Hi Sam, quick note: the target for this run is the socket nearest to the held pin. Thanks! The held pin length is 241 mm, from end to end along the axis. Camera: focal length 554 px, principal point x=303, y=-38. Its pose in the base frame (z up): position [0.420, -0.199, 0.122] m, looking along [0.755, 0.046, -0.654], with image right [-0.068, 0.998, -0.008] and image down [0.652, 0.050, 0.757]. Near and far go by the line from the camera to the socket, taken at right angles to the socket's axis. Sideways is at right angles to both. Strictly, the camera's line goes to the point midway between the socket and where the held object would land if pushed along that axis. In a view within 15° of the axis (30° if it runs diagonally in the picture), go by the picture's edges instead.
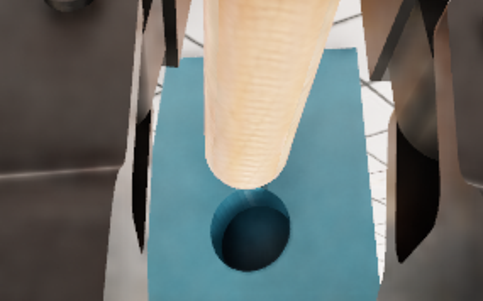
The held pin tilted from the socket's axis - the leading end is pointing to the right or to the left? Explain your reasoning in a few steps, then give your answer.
Leading end at x=246, y=150
50 mm back along its center line: x=259, y=75
If it were straight, that would be at x=215, y=69
The difference has a component of 37.5 px to the right
At about 4.17 px/mm, that's 37.5 / 4.17 = 9.0 mm
Its back end leans asin(9.0 / 50) = 10° that way, so its leading end points to the left
So: Left
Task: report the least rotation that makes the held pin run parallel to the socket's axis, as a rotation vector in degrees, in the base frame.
[0, -1, 13]
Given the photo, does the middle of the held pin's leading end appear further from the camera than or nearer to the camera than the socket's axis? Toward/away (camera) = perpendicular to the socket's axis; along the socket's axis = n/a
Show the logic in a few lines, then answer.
Leading end at x=246, y=150, socket at x=250, y=227
Gap along the axis ≈ 25.7 mm
Pushed straight in, it lands at x=258, y=179
Its miss has a component of 38.1 px further from the camera
Scale that way ≈ 2.94 px/mm
Offset = 38.1 / 2.94 = 13.0 mm
So: Further
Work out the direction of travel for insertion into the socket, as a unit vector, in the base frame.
[0.99, 0.14, 0.00]
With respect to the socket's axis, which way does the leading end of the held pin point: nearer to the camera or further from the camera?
Further
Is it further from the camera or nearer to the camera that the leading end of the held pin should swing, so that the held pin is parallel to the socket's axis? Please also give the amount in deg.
Nearer, 7 deg
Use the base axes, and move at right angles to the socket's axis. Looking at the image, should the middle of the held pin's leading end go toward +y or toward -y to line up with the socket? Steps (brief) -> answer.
Move to the right ≈ -8.8 mm, along [-0.13, 0.88, -0.47]
Move further from the camera ≈ -12.9 mm, along [0.07, -0.46, -0.88]
y: -8.8 × 0.88 + -12.9 × -0.46 = -1.8 mm
So: -y
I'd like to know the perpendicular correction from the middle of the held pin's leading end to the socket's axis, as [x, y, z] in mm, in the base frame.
[0.2, -1.7, 15.5]
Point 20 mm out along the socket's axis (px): x=240, y=208
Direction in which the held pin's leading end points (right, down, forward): [-0.14, 0.63, 0.77]
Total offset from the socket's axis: 15.6 mm
